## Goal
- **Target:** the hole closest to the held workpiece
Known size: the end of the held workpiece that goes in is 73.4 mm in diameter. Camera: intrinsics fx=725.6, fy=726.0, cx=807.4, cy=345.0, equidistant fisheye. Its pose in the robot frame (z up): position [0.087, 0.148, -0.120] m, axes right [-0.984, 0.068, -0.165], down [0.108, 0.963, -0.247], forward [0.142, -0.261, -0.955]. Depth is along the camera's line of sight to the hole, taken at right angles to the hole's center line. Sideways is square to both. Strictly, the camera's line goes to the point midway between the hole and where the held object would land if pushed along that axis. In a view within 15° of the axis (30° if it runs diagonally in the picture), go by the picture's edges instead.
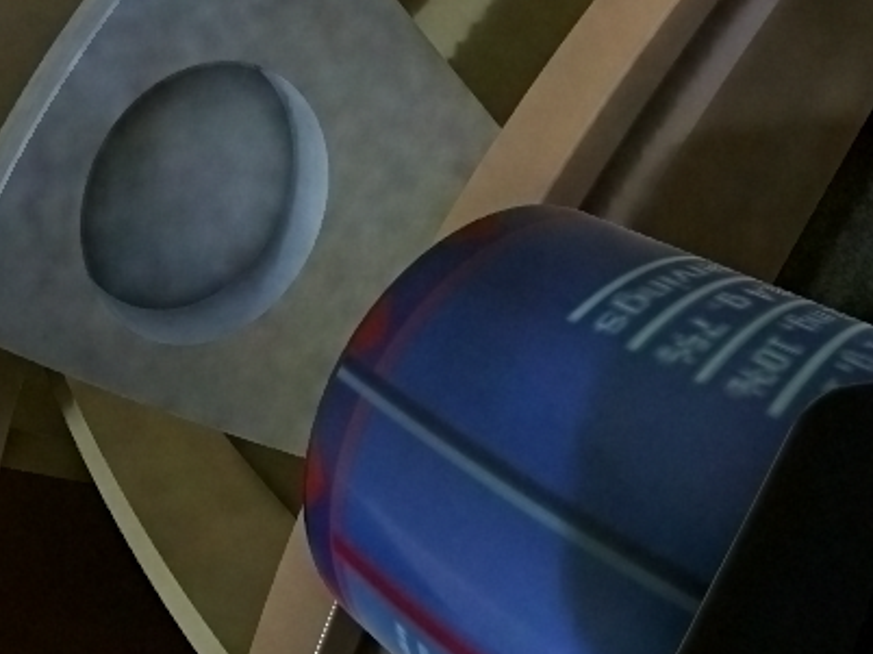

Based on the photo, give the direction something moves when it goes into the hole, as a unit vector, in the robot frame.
[0.85, -0.53, 0.00]
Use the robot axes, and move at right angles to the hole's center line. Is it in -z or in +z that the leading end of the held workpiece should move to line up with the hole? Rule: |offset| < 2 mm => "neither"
neither
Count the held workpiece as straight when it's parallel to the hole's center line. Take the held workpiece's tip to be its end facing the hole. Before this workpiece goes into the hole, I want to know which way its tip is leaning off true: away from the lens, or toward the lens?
Away from the lens
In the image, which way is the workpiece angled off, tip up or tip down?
Tip down
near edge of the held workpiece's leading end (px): x=353, y=324
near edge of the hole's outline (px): x=117, y=119
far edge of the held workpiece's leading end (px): x=583, y=491
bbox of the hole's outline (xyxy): [80, 61, 328, 344]
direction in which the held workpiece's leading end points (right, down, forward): [-0.88, -0.37, 0.29]
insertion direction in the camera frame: [-0.87, -0.42, 0.26]
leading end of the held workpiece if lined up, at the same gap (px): x=492, y=434
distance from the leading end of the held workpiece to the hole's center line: 0.8 mm
